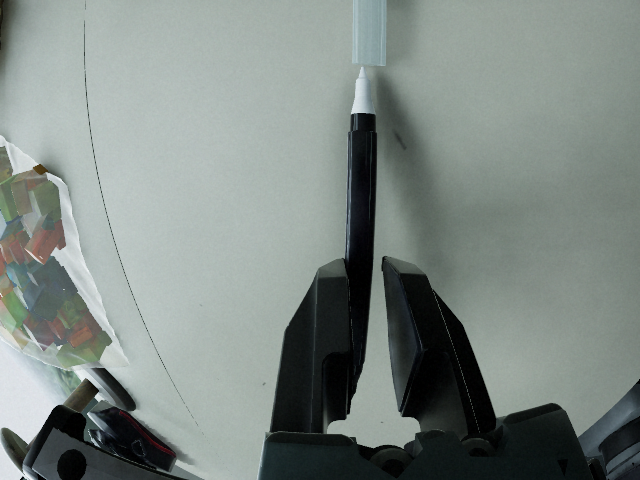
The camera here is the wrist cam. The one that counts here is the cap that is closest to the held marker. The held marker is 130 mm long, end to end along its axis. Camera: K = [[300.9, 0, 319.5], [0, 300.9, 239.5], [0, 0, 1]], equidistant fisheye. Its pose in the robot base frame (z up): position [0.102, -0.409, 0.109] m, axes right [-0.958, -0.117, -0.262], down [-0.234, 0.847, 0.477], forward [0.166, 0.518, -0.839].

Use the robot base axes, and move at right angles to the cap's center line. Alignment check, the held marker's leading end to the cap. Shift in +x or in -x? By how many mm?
-x, 2 mm

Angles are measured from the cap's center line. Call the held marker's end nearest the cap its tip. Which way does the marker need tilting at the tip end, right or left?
Right

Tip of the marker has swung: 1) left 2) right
1

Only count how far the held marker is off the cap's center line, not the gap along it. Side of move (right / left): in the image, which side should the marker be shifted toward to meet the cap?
Right

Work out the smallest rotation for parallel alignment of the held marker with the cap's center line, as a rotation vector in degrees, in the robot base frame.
[-16, -2, -4]

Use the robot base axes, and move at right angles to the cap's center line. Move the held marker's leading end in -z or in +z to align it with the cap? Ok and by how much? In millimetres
Can't tell exactly from this view: somewhere between 3 mm -z and 9 mm +z. A closer look or another angle would help.

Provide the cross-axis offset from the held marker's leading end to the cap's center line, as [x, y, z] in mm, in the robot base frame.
[-2.2, -0.3, 1.9]

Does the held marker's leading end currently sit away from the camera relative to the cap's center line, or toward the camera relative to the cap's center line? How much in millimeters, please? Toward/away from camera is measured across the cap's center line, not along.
Can't tell exactly from this view: probably between 16 mm toward and 7 mm away. A closer look or another angle would help.

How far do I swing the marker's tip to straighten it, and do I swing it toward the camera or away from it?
17°, toward the camera

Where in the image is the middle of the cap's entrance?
(369, 64)

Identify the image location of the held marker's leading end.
(363, 66)

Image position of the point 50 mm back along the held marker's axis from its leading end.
(361, 213)

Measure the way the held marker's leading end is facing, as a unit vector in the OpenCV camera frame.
[0.01, -0.97, -0.23]

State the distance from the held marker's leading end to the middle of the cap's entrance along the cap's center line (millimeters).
1 mm

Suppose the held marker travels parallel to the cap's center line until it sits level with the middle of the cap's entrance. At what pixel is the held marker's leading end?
(363, 64)
